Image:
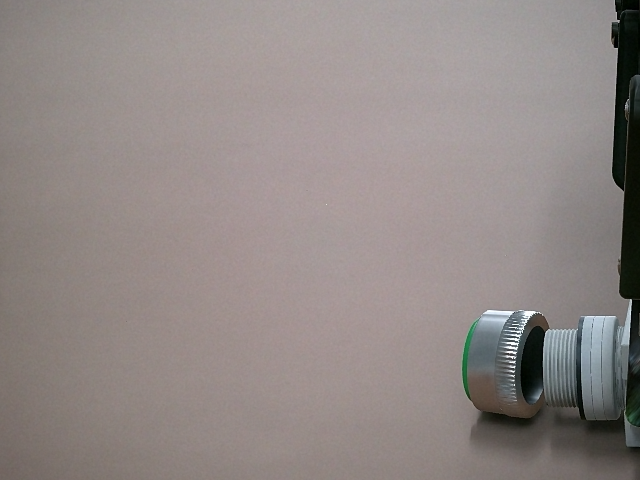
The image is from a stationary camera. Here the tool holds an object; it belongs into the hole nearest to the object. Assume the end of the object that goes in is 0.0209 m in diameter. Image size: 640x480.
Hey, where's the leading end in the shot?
[547, 368]

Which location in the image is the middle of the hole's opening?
[534, 365]

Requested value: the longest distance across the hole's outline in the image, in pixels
79 px

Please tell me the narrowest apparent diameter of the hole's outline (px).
27 px

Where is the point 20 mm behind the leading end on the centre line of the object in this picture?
[622, 367]

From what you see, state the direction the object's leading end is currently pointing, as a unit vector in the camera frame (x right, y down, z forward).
[-0.98, 0.02, 0.22]

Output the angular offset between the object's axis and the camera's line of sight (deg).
83°

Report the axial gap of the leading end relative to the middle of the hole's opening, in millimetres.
4.4 mm

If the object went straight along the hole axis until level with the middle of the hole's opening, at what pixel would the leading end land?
[532, 366]

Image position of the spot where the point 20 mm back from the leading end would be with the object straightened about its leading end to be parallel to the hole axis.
[619, 375]

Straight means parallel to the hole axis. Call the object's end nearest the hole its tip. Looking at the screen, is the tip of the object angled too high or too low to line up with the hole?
Too low

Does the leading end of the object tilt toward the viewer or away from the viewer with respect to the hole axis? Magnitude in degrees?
Toward, 12°

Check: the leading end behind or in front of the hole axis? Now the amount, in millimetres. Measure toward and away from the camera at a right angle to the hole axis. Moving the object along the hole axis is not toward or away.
In front, 1.7 mm
